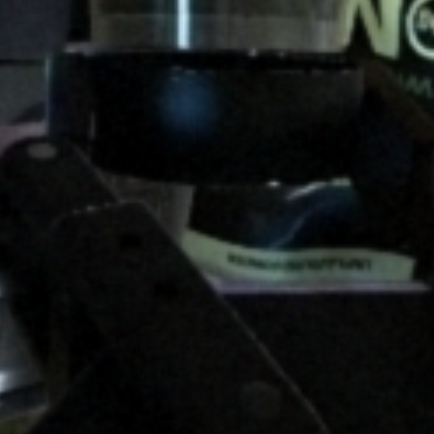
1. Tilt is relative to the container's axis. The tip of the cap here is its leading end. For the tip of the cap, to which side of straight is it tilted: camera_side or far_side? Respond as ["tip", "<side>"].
["tip", "camera_side"]
